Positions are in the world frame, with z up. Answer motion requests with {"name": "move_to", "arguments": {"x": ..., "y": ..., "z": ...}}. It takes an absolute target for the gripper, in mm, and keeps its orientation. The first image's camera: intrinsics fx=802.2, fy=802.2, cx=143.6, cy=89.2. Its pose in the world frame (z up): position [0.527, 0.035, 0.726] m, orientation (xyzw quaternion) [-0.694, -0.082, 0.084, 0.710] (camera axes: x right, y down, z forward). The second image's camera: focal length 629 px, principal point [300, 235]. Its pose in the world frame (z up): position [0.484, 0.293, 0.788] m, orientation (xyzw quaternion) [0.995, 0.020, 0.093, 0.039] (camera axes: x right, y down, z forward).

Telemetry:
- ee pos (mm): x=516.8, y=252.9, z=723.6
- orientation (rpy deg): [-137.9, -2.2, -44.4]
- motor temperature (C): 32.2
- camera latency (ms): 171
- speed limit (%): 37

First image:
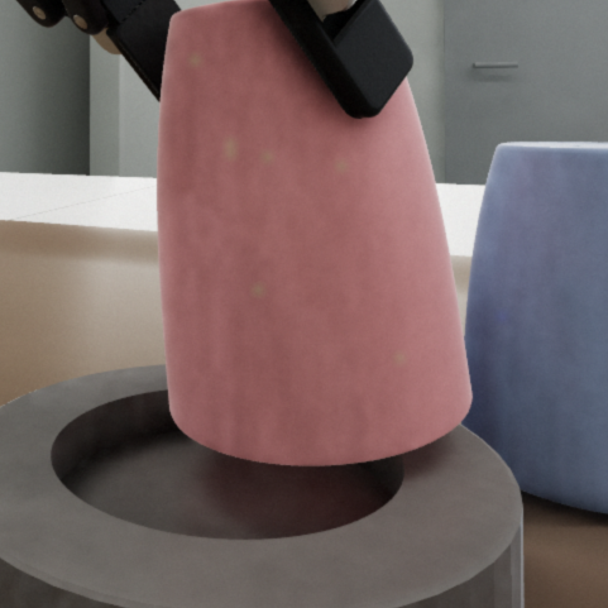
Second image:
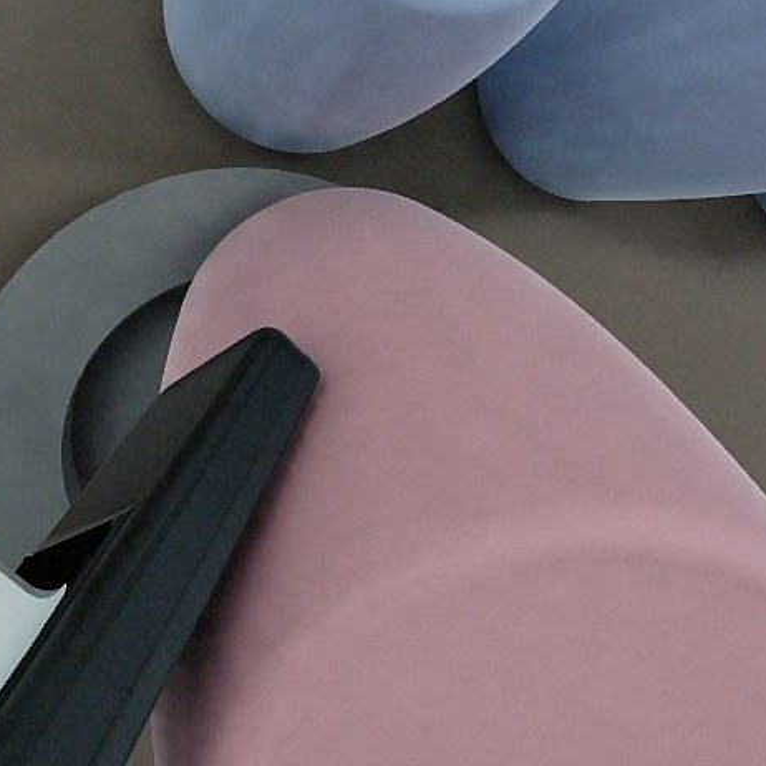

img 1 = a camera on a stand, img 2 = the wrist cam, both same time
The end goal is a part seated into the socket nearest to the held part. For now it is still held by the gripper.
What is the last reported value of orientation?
[-137.9, -2.2, -44.4]
